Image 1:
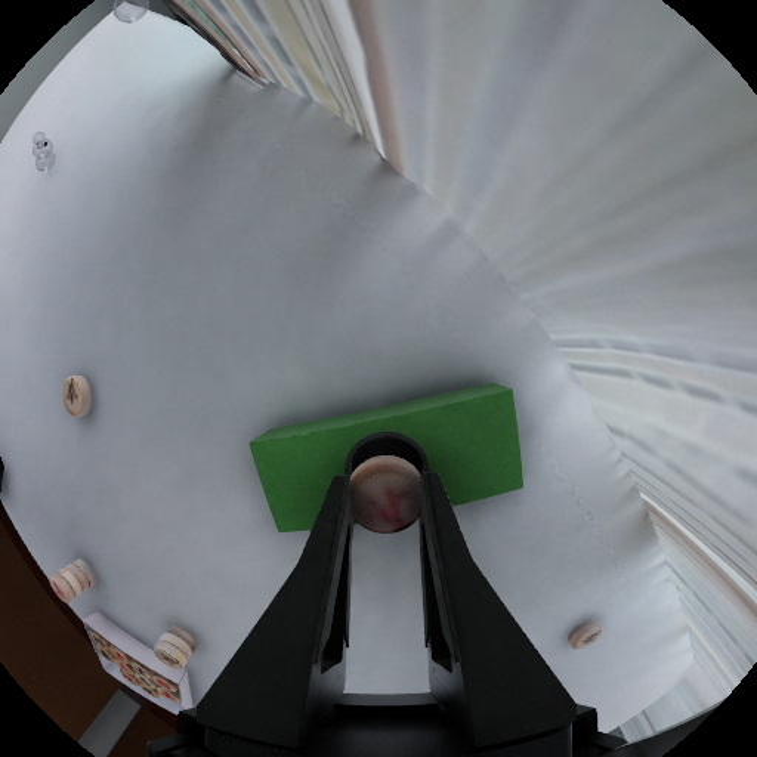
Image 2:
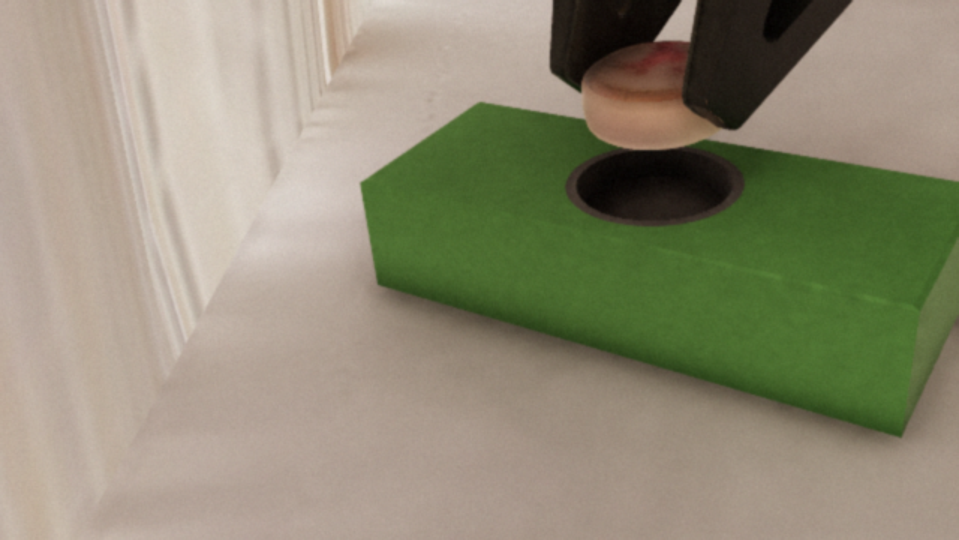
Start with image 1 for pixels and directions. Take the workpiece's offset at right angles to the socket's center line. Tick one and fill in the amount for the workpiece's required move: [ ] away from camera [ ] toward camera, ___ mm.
Toward camera, 2 mm
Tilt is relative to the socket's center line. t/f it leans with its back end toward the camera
true
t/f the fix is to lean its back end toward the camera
false
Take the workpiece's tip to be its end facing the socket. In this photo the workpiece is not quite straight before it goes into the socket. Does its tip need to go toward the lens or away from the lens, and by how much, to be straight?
Toward the lens, 4°
